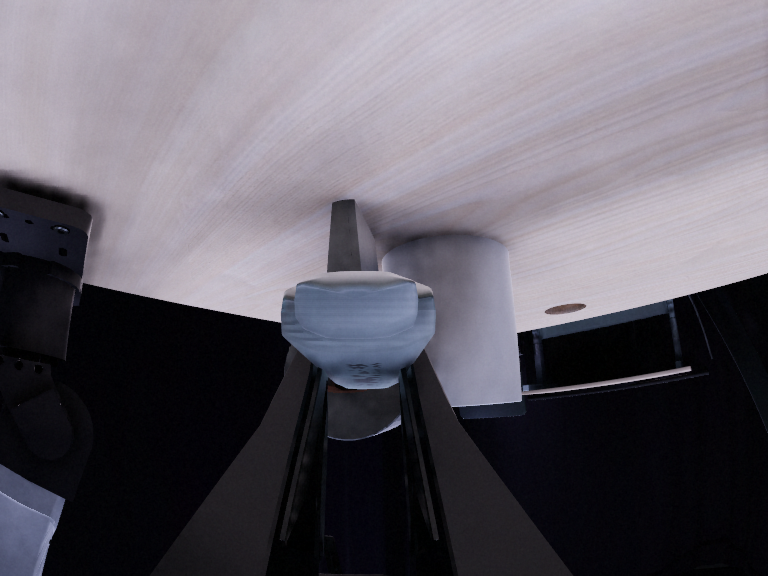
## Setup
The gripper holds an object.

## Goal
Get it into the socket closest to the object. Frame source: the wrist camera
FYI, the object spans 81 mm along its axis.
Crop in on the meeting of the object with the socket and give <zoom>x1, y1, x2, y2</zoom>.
<zoom>130, 206, 500, 576</zoom>
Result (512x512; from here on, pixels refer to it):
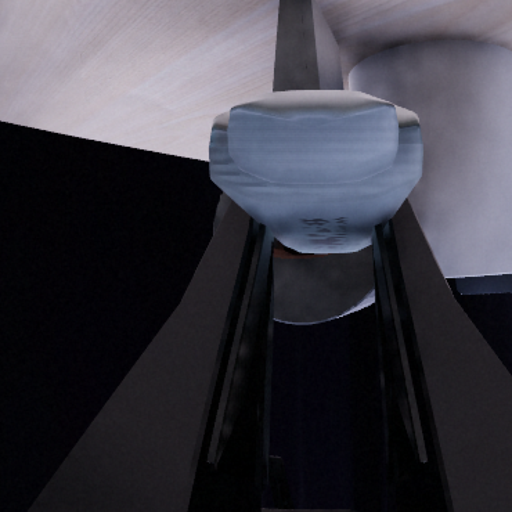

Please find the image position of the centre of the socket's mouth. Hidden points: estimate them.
(298, 230)

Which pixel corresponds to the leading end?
(327, 227)

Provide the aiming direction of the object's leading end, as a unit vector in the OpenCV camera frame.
[-0.02, 0.34, 0.94]

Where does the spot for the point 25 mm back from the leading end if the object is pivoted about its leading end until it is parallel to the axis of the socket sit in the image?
(300, 217)

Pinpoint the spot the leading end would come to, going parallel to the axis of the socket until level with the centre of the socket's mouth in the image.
(343, 233)

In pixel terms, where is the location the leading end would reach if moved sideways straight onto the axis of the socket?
(277, 223)

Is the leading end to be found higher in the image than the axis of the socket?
No

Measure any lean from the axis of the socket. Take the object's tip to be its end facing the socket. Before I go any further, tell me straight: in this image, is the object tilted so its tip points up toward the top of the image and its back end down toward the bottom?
No

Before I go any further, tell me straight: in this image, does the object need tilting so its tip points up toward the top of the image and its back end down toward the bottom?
Yes

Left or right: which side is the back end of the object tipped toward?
Right

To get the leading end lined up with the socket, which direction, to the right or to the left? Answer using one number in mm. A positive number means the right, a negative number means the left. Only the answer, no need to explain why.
-13.4

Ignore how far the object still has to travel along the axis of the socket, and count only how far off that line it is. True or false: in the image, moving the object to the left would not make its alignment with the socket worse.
True
